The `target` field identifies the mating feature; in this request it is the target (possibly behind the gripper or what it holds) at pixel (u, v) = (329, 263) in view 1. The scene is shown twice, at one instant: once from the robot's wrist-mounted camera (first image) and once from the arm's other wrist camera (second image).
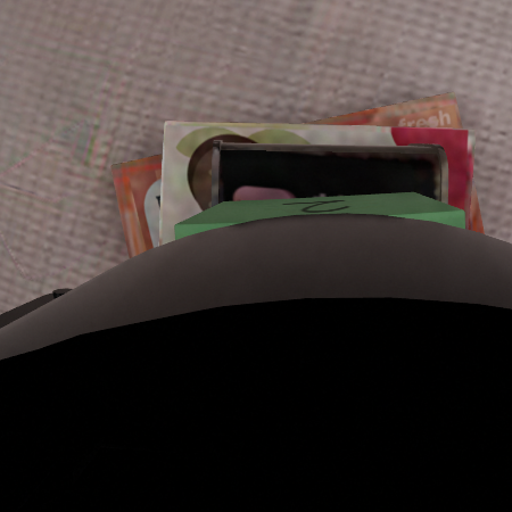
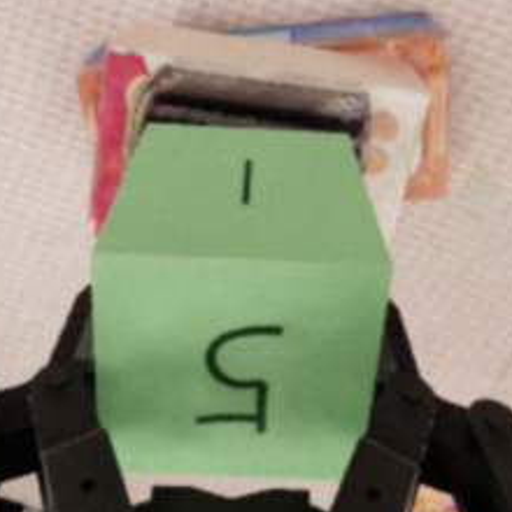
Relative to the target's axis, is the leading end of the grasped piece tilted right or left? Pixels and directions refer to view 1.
right

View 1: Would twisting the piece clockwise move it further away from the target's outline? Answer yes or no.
No

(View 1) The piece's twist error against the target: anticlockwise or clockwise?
The twist error is anticlockwise.

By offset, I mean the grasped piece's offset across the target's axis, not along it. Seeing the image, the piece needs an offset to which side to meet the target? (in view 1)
The right

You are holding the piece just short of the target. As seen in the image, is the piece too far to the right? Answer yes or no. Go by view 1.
No

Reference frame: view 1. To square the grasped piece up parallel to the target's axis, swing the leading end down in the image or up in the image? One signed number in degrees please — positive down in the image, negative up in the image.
-1

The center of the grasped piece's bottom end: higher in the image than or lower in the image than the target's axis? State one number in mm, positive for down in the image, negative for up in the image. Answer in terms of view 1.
8.8

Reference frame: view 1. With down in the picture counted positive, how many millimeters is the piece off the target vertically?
8.8 mm

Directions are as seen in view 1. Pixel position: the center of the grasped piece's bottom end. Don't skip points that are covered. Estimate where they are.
(323,292)

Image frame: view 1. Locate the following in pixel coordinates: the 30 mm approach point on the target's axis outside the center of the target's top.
(336,282)

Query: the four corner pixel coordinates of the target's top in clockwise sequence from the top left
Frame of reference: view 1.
(209,157), (448,160), (439,357), (211,358)

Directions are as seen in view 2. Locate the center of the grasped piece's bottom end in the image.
(243,214)

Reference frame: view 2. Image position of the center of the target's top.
(235,221)

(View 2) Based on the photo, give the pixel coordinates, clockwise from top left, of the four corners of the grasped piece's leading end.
(146,121), (349,132), (329,296), (147,288)

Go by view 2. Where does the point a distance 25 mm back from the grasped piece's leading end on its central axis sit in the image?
(241,259)

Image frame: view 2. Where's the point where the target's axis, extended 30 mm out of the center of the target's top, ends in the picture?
(227,272)

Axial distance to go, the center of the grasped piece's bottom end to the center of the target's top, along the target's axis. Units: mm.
8.5 mm

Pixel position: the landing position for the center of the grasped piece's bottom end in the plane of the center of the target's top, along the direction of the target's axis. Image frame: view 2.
(245,201)

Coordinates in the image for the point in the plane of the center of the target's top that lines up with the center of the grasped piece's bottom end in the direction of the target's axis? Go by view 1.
(321,286)
